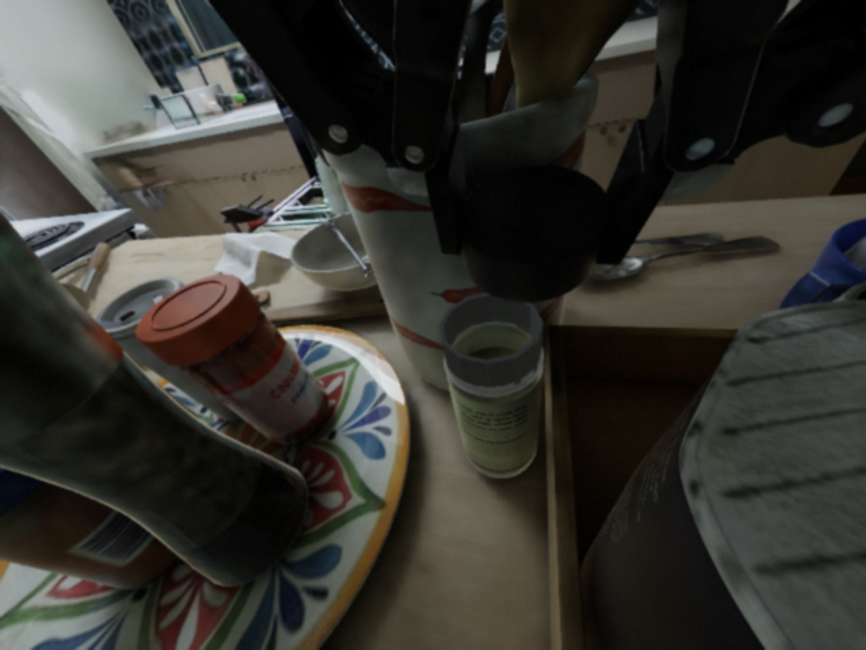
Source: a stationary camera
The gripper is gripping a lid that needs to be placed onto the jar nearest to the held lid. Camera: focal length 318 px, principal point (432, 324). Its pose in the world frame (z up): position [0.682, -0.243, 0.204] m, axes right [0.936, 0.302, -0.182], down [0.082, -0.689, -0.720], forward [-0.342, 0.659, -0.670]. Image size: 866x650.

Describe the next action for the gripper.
Tilt the lid's top 15 deg away from the camera, pivoting on its lower end. Shift the lid 16.2 mm left and 11.6 mm towards the camera. Then push it straight on.

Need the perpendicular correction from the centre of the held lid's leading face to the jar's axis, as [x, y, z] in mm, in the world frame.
[-14.0, -14.1, 0.0]

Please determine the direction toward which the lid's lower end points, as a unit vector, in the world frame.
[-0.08, 0.25, -0.96]

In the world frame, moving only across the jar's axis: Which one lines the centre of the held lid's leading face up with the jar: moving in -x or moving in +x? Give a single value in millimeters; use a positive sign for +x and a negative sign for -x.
-14.0

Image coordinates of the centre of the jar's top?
(488, 323)

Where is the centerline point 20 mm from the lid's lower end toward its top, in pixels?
(530, 208)

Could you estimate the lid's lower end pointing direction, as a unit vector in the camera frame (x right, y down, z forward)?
[0.18, 0.51, 0.84]

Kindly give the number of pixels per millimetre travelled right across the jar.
2.4

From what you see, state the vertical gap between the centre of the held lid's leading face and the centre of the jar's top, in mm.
27.1 mm

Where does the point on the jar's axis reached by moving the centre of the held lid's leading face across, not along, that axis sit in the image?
(483, 270)

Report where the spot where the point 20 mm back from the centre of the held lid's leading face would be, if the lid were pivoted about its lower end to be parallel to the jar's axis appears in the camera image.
(527, 199)
